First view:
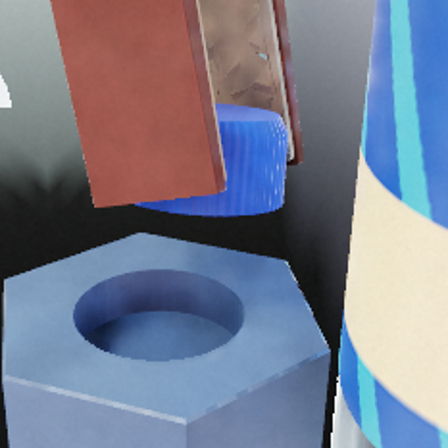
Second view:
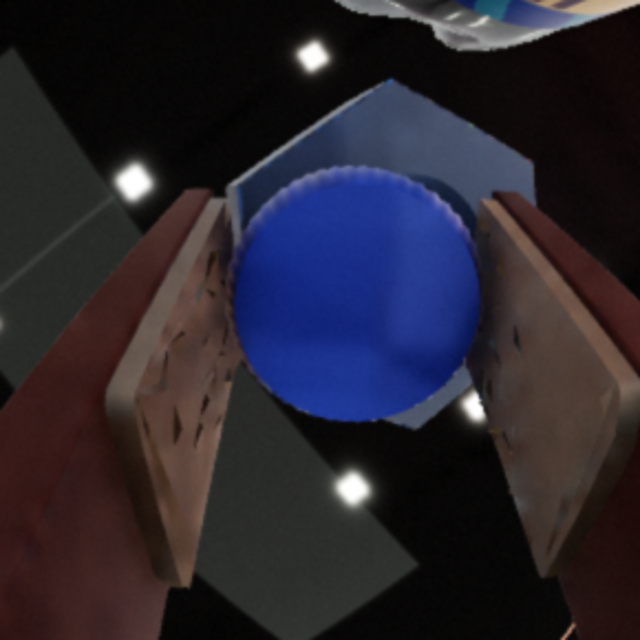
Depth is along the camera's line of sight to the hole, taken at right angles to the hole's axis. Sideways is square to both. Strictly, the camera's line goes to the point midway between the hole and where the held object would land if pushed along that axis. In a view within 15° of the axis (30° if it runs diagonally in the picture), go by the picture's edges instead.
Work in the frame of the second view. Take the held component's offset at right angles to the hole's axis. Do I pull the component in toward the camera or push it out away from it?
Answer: Push it out away from the camera, 14.5 mm.
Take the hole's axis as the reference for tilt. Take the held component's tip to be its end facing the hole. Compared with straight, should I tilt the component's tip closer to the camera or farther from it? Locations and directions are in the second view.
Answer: Closer to the camera.
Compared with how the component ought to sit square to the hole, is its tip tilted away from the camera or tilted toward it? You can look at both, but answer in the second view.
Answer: Away from the camera
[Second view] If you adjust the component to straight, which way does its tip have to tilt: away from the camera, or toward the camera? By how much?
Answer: Toward the camera, 10.8 degrees
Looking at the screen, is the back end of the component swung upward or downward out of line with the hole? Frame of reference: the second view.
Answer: downward
